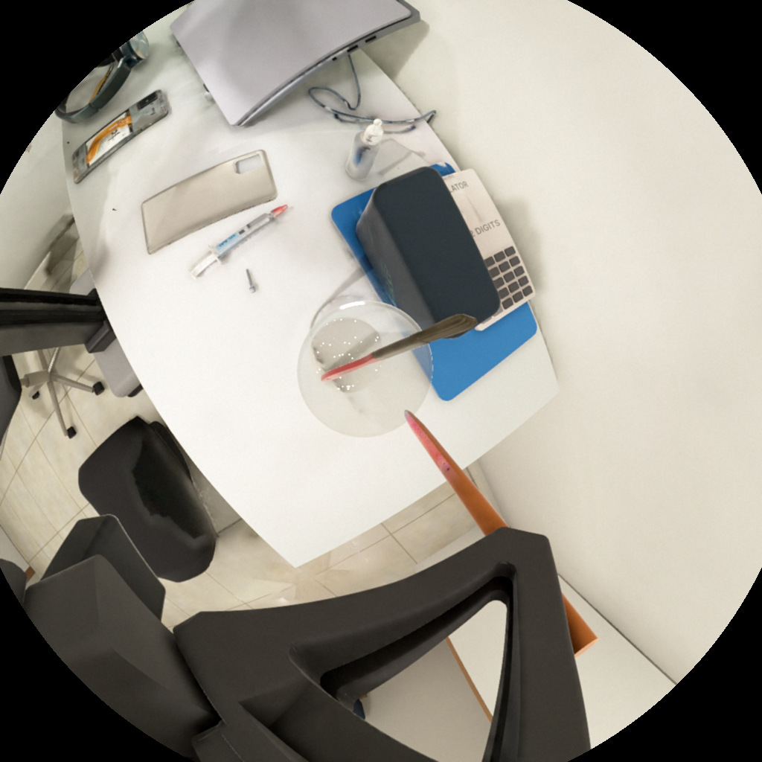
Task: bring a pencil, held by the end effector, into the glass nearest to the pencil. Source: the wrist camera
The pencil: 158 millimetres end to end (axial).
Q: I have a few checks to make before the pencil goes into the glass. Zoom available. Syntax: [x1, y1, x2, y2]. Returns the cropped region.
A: [170, 230, 470, 530]
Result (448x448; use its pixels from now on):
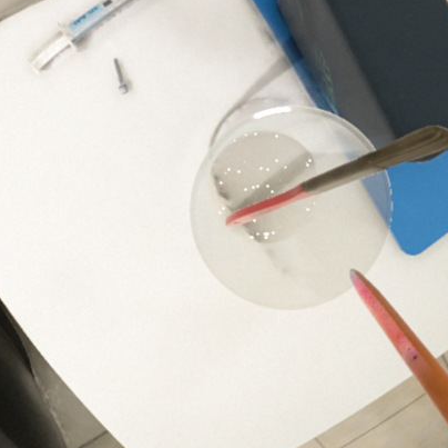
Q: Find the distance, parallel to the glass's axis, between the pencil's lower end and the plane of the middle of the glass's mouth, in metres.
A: Can't tell exactly when looking along the axis: probably 0.0000 to 0.0110 m. A look from the side would settle it.
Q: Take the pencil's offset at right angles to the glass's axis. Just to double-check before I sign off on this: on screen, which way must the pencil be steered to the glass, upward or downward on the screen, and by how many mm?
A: Upward, 25.8 mm
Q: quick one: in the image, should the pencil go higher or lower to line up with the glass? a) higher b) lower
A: a
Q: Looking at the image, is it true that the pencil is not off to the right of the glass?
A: No
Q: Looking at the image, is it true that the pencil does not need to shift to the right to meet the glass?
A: Yes
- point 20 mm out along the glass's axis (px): [306, 219]
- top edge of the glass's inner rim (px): [295, 111]
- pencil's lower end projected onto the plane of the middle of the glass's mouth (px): [351, 270]
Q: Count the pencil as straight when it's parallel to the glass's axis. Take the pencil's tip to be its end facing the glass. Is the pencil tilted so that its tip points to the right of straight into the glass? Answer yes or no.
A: yes
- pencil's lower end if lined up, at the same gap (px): [295, 211]
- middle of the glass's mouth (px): [295, 211]
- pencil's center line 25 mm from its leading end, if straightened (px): [372, 289]
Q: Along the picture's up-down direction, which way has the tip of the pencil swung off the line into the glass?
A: Upward
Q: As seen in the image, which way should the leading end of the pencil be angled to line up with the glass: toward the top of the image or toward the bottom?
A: bottom
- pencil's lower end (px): [351, 270]
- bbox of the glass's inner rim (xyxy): [195, 111, 387, 305]
